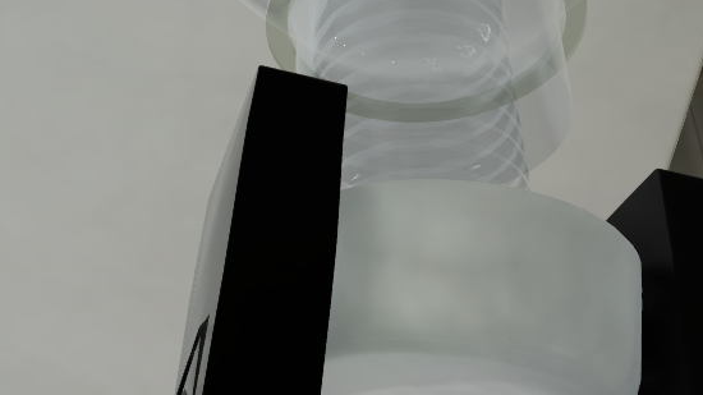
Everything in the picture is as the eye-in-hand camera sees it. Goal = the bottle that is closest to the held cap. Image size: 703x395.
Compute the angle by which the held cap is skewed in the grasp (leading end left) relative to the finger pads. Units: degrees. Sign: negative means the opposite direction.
0
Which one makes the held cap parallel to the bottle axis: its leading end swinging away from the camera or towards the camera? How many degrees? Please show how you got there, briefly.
If it were straight, the held cap would be seen about 61° from end-on
It's seen about 68° from end-on
Its rear end leans 68 - 61 = 7° away from the camera, so its leading end points towards the camera
Answer: 7 degrees away
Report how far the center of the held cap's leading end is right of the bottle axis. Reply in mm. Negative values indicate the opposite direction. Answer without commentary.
1.0
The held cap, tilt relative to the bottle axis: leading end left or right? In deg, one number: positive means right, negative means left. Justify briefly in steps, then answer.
Leading end at (458, 253)
10 mm back along its center line: (450, 377)
If it were straight, that would be at (469, 372)
The difference has a component of 19.3 px left
At about 13.31 px/mm, that's 19.3 / 13.31 = 1.5 mm
Its rear end leans asin(1.5 / 10) = 9° that way, so its leading end points right
Answer: 9
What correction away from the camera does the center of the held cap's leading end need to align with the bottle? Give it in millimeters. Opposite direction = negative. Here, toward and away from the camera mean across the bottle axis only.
-6.9
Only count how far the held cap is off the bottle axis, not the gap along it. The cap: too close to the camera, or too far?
Too far
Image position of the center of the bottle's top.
(433, 124)
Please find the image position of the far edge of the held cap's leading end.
(465, 313)
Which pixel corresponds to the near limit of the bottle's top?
(424, 35)
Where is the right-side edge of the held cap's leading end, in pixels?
(639, 266)
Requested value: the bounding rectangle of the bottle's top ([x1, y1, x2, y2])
[296, 36, 575, 197]
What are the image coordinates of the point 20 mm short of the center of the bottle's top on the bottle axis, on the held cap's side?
(453, 360)
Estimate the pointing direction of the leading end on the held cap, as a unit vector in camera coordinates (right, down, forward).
[0.13, -0.83, 0.54]
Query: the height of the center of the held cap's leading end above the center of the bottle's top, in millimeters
8.0
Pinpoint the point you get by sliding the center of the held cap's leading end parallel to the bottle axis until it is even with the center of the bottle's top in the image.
(450, 170)
